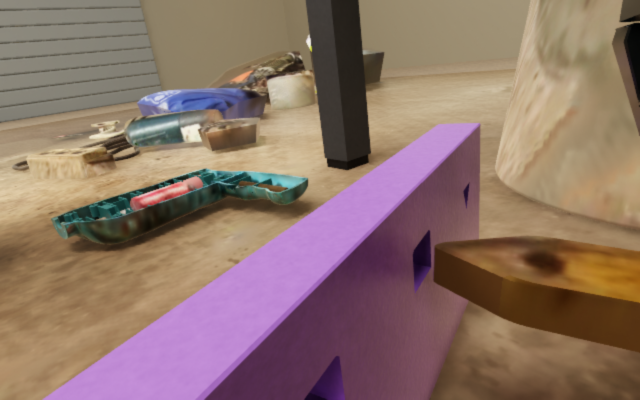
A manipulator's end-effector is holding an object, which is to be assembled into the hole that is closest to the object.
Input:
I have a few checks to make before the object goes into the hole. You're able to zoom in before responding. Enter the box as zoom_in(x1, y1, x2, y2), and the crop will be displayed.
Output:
zoom_in(350, 70, 640, 360)
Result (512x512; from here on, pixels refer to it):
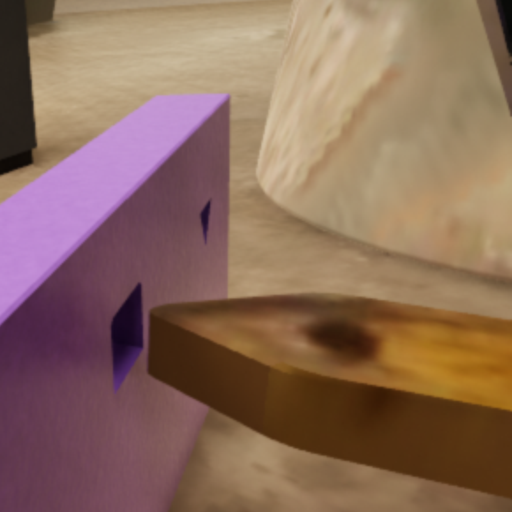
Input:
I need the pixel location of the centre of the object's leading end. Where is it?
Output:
[148, 338]
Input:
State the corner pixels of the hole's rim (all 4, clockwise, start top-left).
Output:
[141, 279], [143, 348], [114, 396], [110, 321]
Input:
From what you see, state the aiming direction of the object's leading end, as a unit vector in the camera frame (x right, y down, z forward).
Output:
[-0.89, -0.11, 0.45]
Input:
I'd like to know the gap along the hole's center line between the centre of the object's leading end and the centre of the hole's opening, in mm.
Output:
4
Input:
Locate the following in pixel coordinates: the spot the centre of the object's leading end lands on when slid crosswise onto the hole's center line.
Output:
[151, 339]
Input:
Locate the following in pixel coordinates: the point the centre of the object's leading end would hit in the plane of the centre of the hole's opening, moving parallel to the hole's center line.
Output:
[124, 335]
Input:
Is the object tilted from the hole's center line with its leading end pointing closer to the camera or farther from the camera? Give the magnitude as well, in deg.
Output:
5° closer
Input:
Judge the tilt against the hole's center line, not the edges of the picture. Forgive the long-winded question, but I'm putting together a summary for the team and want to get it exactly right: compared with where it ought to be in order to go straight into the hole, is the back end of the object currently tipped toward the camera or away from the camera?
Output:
Away
